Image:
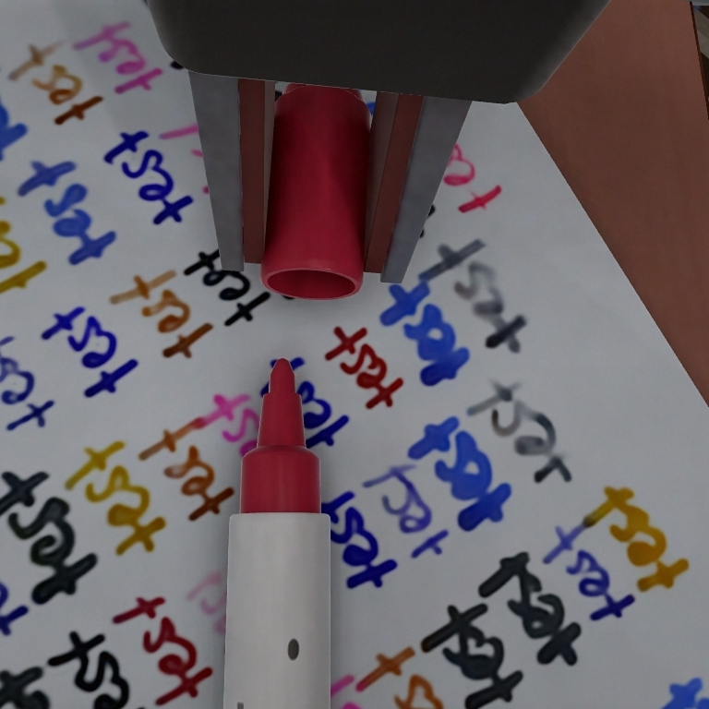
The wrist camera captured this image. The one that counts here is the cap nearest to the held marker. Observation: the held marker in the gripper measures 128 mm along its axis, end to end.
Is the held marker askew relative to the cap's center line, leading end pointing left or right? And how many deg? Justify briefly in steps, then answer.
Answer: Leading end at [282, 356]
50 mm back along its center line: [278, 664]
If it were straight, that would be at [261, 664]
The difference has a component of 16.8 px right
At about 6.36 px/mm, that's 16.8 / 6.36 = 2.6 mm
Its back end leans asin(2.6 / 50) = 3° that way, so its leading end points left
Answer: 3° left

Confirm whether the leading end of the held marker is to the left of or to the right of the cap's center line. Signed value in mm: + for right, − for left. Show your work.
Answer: Leading end at [282, 356], cap at [311, 284]
Gap along the axis ≈ 8.7 mm
Pushed straight in, it lands at [286, 309]
Its miss has a component of 23.5 px left
Scale that way ≈ 6.0 px/mm
Offset = 23.5 / 6.0 = 3.9 mm
Answer: -3.9

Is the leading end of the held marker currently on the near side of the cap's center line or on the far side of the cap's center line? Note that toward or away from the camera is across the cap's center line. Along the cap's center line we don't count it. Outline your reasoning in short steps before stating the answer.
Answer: Leading end at [282, 356], cap at [311, 284]
Gap along the axis ≈ 8.7 mm
Pushed straight in, it lands at [286, 309]
Its miss has a component of 25.7 px to the far side
Scale that way ≈ 1.81 px/mm
Offset = 25.7 / 1.81 = 14.2 mm
Answer: Far side

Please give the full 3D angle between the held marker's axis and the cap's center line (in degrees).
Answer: 3
